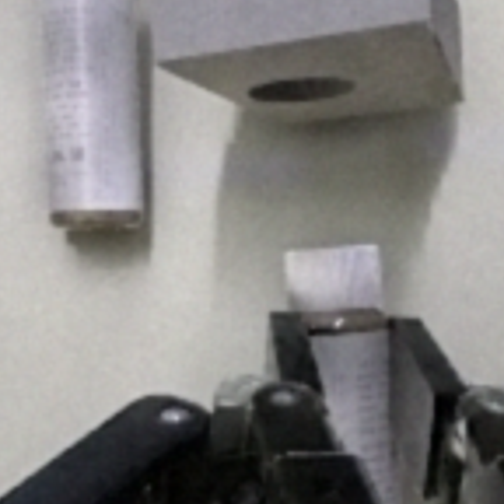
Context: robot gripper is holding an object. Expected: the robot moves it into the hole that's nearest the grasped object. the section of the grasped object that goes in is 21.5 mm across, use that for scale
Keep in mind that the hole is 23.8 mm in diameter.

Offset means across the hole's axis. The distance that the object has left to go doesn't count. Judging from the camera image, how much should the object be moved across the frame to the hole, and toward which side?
4.8 mm toward the left
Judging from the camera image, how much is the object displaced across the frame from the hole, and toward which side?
4.8 mm toward the right
